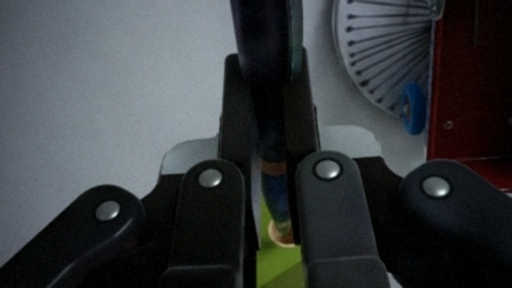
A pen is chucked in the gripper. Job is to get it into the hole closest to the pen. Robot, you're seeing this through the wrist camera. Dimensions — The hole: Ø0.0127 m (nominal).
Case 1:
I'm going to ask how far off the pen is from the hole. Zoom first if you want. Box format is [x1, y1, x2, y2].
[230, 158, 360, 288]
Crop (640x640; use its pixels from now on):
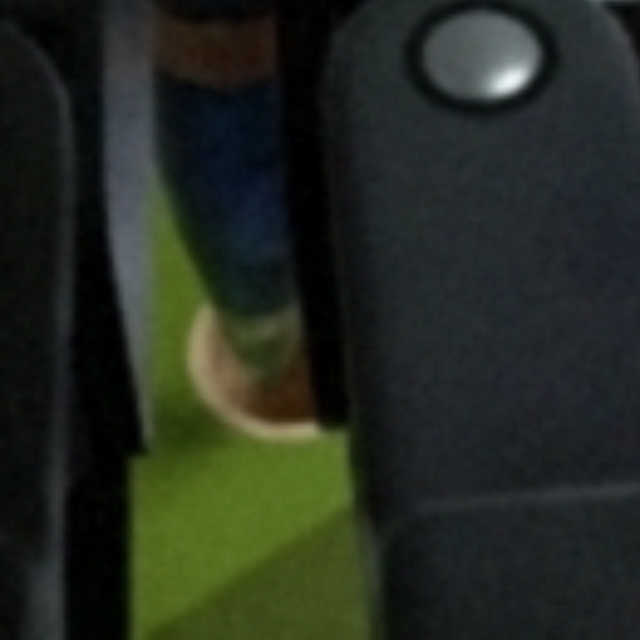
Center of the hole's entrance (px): (289, 348)
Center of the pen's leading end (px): (266, 372)
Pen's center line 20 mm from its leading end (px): (251, 230)
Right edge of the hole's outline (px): (373, 340)
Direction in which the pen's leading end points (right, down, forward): [0.09, 0.60, 0.79]
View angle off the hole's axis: 29°
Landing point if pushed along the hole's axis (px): (271, 422)
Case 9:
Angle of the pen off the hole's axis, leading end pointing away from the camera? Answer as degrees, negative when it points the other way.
+1
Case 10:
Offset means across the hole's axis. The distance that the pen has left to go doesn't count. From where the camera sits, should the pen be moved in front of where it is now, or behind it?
behind
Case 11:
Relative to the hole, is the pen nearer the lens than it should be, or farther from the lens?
Nearer
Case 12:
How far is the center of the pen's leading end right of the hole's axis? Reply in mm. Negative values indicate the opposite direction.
-2
